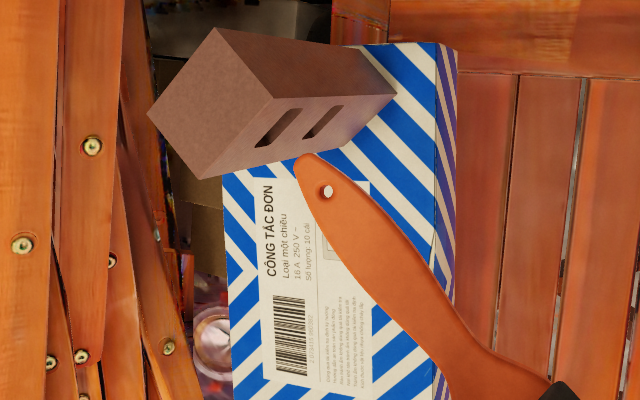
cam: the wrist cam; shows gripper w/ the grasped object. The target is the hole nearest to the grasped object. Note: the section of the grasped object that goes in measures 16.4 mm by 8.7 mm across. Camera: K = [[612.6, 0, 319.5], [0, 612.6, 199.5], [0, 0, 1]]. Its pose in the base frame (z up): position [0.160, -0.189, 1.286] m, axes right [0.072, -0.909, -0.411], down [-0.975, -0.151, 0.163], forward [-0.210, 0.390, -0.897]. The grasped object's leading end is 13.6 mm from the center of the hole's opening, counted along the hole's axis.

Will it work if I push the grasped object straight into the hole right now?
Not yet. Turn the grasped object 14.9° anticlockwise, as seen from its back end. Move the grasped object 1.6 mm further from the camera. Then guide it straight in.
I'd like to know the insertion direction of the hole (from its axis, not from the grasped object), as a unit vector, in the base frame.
[0.67, 0.75, 0.00]
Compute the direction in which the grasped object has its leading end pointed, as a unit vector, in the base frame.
[0.68, 0.74, -0.01]
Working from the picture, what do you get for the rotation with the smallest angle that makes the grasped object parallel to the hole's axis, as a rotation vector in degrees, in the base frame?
[1, 0, 1]
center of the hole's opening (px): (278, 128)
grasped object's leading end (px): (300, 157)
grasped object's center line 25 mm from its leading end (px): (345, 213)
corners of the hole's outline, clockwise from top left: (288, 108), (305, 107), (269, 145), (252, 148)
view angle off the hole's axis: 73.8°
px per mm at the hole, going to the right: 2.8
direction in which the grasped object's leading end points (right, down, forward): [-0.62, -0.77, 0.16]
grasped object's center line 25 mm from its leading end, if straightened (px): (346, 212)
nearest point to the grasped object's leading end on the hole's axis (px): (302, 157)
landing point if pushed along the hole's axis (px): (276, 128)
